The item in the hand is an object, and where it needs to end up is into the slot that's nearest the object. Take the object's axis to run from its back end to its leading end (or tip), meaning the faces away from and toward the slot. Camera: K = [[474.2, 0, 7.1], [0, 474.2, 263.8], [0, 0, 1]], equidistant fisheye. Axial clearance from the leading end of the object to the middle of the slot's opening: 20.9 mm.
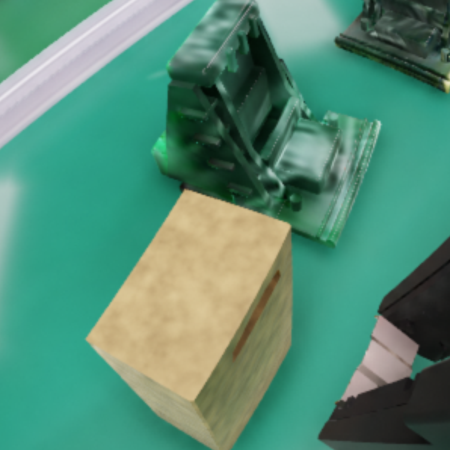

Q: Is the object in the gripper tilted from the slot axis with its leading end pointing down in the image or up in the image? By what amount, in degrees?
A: up, 9 degrees
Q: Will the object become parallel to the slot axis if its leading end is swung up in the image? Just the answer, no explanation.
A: no
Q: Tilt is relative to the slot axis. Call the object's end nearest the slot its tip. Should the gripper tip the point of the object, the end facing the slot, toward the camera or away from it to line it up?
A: Away from it
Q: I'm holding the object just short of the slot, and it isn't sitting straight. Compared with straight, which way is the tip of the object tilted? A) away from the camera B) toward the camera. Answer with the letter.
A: B
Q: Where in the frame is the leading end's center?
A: (360, 356)
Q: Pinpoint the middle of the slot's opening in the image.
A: (257, 312)
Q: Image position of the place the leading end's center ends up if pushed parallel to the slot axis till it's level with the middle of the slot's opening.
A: (257, 308)
